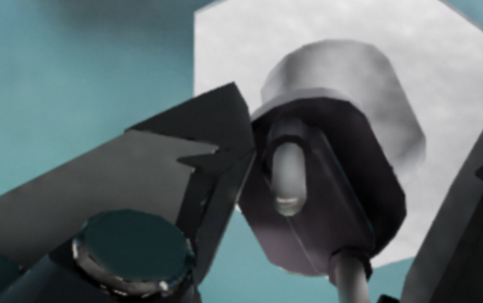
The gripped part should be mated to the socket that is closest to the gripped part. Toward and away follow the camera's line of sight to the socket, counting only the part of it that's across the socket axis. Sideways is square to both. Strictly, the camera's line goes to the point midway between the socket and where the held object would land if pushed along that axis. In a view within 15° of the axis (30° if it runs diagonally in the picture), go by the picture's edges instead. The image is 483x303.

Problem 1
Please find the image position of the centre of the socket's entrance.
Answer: (341, 122)
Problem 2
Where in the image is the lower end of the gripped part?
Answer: (315, 172)
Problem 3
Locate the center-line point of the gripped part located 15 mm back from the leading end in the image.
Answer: (320, 218)
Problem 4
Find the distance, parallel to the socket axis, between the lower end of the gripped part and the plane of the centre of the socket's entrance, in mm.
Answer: 20.0 mm
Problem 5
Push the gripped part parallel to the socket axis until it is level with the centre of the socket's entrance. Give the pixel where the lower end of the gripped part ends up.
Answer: (341, 121)
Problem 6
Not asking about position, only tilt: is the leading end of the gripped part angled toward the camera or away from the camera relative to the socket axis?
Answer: Away
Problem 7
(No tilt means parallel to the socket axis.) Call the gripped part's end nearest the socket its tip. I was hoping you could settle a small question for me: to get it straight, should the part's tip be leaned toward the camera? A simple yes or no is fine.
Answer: Yes
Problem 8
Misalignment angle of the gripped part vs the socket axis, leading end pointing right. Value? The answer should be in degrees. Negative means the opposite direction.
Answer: -13
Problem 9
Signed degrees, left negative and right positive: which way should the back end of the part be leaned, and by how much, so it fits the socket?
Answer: -13°
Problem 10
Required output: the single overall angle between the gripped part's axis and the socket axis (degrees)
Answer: 17
